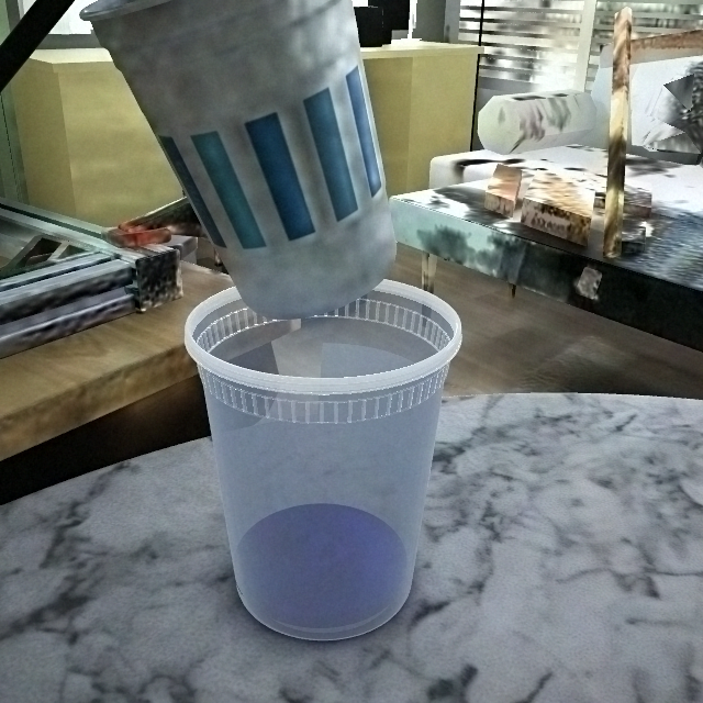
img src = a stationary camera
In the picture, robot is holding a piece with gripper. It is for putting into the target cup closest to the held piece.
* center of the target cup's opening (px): x=323, y=319
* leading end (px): x=321, y=278
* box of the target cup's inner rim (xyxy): [189, 275, 454, 377]
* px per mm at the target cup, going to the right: 2.4
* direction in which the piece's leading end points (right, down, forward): [0.27, 0.81, 0.51]
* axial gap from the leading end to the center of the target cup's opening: 16.1 mm
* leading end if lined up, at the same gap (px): x=323, y=283
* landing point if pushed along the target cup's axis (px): x=321, y=313
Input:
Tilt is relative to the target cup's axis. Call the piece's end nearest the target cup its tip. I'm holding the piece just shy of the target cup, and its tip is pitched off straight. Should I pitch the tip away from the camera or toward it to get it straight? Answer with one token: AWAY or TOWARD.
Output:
TOWARD
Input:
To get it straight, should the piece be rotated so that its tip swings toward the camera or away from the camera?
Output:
Toward the camera
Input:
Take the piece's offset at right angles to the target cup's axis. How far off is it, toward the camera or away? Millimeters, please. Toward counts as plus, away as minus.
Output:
-5.9 mm
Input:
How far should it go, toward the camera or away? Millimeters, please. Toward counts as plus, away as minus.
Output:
+5.9 mm
